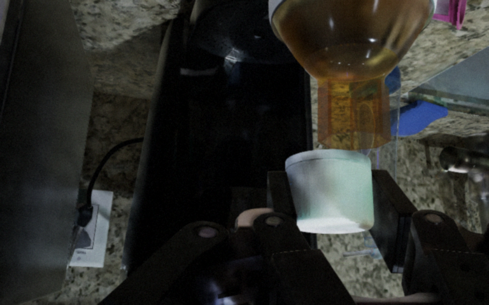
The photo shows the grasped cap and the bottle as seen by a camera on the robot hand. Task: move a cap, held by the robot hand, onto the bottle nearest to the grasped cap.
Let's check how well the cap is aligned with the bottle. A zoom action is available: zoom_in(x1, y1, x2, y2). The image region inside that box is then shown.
zoom_in(190, 50, 420, 280)
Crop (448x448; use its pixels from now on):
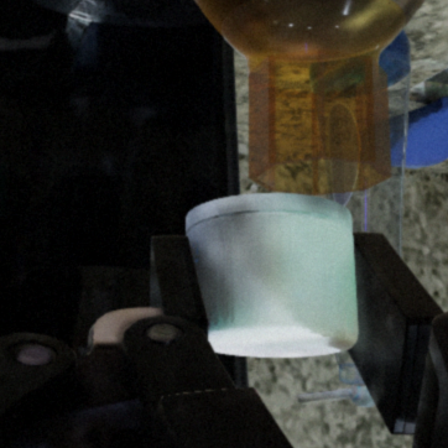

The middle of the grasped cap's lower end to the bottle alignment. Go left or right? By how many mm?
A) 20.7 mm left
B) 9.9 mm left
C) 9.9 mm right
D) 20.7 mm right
C

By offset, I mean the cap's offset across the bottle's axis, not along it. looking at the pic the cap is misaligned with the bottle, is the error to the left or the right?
to the left

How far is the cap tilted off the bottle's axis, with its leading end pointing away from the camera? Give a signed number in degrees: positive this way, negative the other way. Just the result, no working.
4.4

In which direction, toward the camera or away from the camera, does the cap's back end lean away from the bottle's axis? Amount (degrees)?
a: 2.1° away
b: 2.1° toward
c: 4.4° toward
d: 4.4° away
c

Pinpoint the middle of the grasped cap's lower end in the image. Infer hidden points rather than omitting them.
[266, 218]

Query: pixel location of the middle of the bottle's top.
[318, 177]

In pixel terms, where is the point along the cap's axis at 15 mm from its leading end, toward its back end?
[267, 294]

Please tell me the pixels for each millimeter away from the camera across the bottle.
1.5

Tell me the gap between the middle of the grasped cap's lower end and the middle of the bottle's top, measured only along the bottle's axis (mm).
8.2 mm

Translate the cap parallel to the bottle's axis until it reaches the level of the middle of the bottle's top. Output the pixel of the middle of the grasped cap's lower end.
[266, 178]
